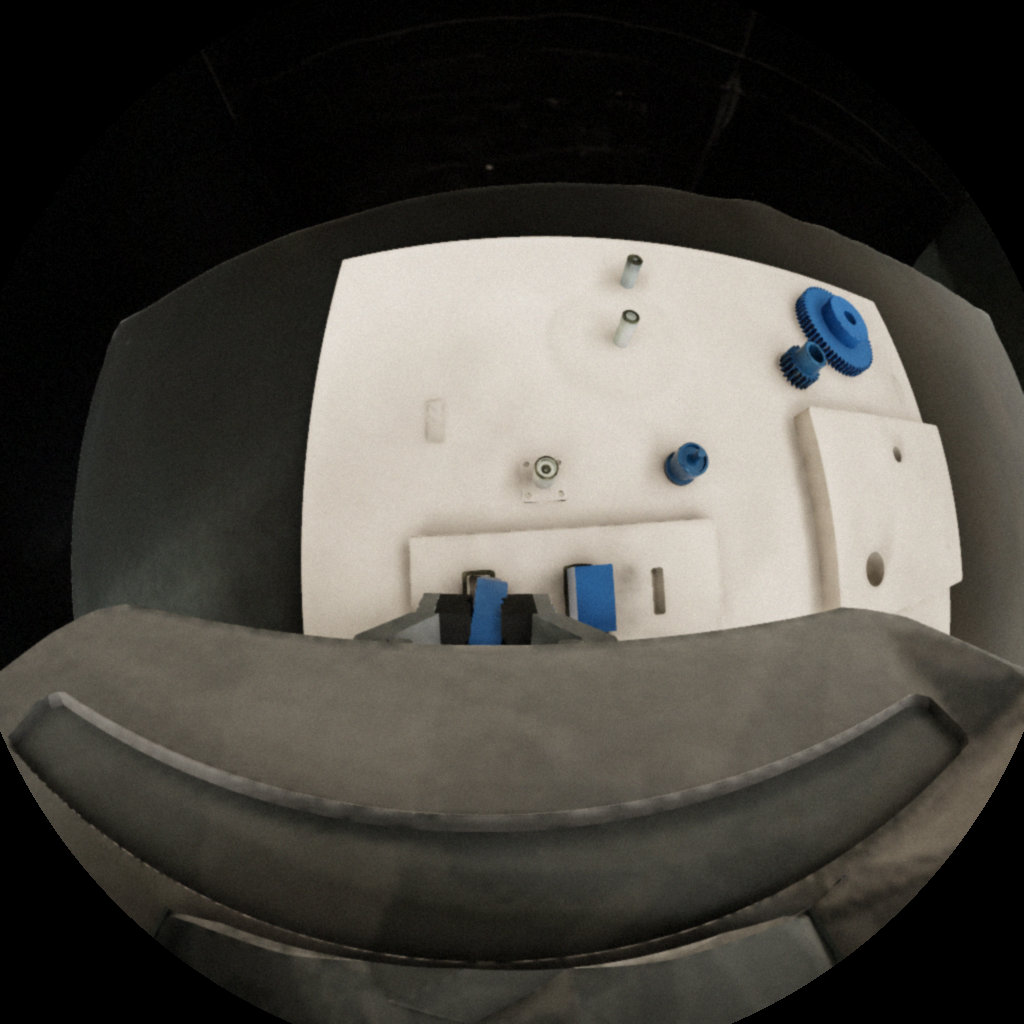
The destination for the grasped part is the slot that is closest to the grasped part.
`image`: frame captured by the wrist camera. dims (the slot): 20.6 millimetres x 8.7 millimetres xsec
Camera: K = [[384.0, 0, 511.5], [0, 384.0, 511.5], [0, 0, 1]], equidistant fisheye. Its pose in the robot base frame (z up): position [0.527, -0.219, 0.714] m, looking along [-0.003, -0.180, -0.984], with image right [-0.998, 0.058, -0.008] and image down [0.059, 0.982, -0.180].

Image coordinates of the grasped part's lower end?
(487, 603)
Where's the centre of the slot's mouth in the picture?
(479, 604)
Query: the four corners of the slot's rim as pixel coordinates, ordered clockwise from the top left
(466, 575), (490, 574), (493, 632), (469, 633)
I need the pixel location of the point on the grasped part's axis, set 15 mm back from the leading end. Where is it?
(486, 618)
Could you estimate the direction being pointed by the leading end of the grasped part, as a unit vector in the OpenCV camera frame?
[-0.06, -0.07, 1.00]
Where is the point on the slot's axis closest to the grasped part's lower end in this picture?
(478, 605)
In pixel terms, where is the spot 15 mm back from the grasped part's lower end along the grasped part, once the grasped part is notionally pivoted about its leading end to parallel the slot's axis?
(483, 606)
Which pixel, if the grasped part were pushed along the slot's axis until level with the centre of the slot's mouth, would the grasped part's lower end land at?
(487, 602)
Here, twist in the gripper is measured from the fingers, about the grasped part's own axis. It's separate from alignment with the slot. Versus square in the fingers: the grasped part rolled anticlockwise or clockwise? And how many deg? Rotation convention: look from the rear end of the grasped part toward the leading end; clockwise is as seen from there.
9.2 degrees clockwise
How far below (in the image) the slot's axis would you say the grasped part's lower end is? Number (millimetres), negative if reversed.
-1
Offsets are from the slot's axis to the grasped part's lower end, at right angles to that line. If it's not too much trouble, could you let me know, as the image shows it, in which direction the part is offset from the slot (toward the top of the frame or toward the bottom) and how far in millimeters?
Toward the top of the frame, 1 mm
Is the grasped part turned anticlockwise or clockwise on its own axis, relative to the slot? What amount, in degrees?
12.9 degrees clockwise
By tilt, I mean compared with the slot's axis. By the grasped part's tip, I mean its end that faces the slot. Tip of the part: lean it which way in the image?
Right
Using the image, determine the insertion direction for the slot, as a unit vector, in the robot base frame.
[0.00, 0.00, -1.00]
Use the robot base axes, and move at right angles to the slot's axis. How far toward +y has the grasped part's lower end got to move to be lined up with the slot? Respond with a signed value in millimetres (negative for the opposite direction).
0
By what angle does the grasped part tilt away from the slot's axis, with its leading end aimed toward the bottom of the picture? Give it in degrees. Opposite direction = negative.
-14.1
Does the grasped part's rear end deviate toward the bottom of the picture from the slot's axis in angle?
Yes
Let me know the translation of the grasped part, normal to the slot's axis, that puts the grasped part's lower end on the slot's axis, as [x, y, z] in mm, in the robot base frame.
[2.8, 0.5, 0.0]
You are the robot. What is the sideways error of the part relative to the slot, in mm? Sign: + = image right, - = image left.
+3 mm
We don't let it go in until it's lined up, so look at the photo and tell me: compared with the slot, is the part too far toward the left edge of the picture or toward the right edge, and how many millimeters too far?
Toward the right edge, 3 mm
